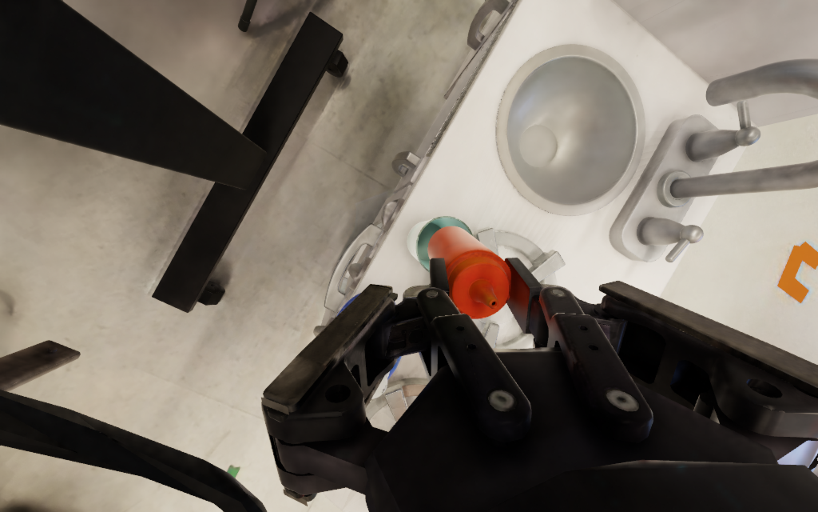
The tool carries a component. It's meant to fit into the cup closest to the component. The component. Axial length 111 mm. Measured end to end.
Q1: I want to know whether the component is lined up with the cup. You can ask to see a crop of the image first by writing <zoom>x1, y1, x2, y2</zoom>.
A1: <zoom>400, 150, 590, 340</zoom>
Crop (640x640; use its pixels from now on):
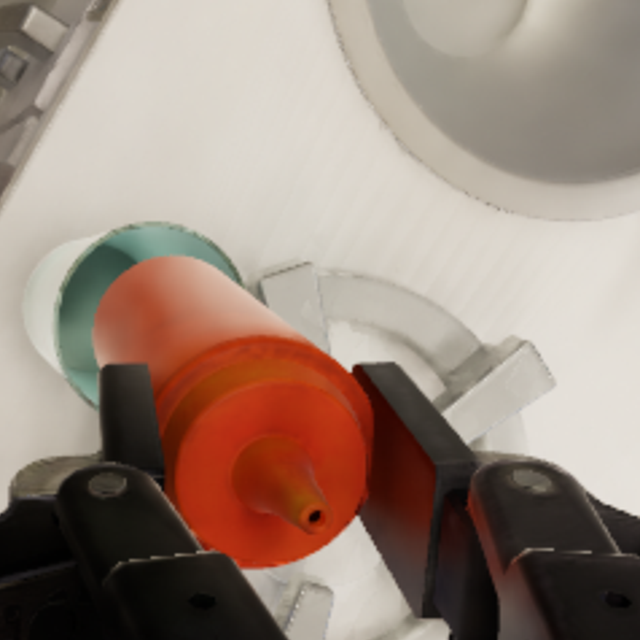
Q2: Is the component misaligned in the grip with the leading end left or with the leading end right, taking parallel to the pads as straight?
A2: Left
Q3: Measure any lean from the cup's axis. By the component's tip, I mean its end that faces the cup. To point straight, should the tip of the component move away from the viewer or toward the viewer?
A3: toward
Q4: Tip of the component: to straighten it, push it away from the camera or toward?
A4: Toward
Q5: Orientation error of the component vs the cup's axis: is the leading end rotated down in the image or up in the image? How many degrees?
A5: 9.1° up
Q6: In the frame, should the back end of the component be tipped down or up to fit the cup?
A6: up
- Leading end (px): (169, 332)
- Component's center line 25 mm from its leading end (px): (189, 359)
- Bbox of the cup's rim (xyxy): [58, 228, 247, 421]
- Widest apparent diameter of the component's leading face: 157 px
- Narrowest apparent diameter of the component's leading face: 150 px
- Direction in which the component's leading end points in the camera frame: [-0.03, -0.23, 0.97]
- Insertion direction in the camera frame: [-0.17, -0.11, 0.98]
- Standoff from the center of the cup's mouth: 11.8 mm
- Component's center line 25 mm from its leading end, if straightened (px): (207, 343)
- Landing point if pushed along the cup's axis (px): (154, 328)
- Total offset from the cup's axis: 0.6 mm
